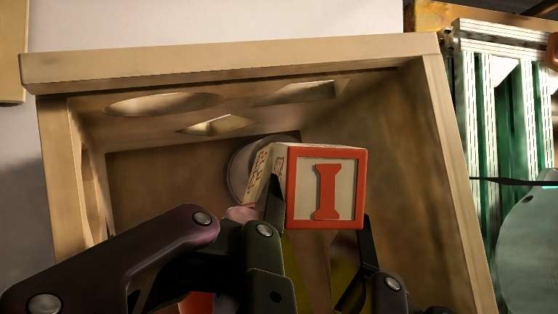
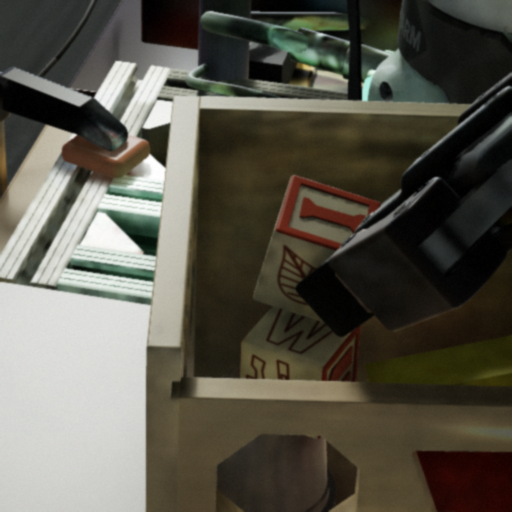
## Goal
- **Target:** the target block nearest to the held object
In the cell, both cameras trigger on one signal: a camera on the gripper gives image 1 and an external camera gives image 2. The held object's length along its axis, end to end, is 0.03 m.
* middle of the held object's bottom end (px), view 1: (306, 178)
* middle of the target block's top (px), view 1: (293, 181)
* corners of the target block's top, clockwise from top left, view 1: (272, 140), (330, 161), (314, 222), (253, 203)
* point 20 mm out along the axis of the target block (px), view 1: (308, 177)
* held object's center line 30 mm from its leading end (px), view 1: (326, 189)
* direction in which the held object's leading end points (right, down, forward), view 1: [-0.18, -0.08, 0.98]
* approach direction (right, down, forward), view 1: [-0.28, 0.14, 0.95]
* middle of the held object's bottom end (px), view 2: (305, 285)
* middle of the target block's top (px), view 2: (301, 330)
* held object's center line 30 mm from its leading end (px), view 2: (329, 215)
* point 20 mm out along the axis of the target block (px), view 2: (305, 279)
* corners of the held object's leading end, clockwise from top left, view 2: (269, 242), (356, 270), (342, 330), (251, 300)
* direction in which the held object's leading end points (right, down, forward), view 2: [-0.23, 0.73, 0.65]
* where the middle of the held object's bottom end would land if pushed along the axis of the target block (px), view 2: (302, 330)
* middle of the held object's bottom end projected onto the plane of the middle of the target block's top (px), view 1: (292, 182)
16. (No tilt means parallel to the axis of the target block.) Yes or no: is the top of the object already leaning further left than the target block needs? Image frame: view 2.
no
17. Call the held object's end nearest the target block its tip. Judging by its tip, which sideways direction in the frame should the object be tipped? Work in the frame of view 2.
Right
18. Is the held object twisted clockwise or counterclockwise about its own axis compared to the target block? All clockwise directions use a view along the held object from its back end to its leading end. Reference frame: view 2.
counterclockwise
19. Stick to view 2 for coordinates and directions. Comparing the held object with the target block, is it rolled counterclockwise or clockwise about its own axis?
counterclockwise
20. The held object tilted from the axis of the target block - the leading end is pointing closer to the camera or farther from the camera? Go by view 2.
farther
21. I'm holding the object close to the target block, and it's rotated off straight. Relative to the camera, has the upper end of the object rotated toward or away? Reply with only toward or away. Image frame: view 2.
toward
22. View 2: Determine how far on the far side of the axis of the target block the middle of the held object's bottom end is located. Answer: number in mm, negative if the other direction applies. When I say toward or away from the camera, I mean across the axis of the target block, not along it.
0
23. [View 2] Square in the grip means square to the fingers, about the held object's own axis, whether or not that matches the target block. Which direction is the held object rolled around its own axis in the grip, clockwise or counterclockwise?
counterclockwise
